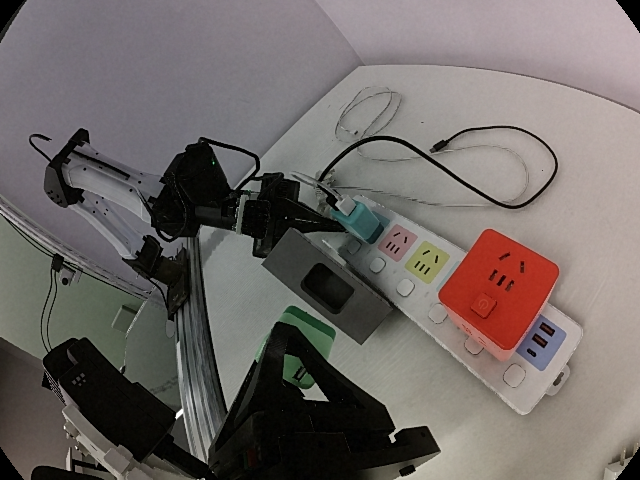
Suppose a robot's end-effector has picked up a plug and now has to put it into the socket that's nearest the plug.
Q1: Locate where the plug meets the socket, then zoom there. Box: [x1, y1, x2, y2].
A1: [210, 210, 390, 390]
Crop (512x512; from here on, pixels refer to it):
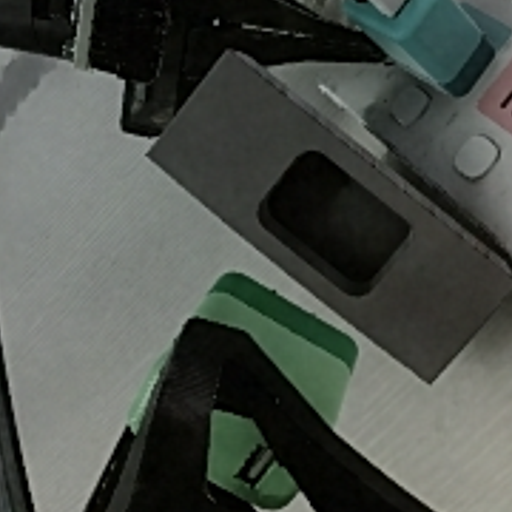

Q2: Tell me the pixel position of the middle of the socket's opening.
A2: (334, 224)

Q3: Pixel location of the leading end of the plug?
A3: (290, 308)

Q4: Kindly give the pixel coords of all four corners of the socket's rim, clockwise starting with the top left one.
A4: (308, 141), (421, 232), (359, 305), (249, 215)

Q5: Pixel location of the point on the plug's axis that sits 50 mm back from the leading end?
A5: (235, 413)

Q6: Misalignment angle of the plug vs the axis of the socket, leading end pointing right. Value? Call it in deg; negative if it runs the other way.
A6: +6.3

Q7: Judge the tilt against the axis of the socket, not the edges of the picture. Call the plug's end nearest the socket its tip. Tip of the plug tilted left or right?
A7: Right

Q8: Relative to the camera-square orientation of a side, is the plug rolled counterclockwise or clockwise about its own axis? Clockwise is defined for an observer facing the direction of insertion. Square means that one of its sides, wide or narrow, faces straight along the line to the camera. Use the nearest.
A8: Clockwise

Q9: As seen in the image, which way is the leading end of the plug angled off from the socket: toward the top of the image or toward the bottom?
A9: top

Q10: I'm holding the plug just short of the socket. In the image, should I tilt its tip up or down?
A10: Down

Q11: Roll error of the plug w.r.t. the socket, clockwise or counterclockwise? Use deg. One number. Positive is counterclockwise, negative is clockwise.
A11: +7.9

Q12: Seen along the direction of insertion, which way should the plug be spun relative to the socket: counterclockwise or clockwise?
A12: It should be spun clockwise.

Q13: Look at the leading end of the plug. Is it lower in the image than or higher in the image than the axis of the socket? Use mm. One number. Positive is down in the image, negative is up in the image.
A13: +19.6

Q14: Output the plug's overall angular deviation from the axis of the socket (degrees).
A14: 15.6°
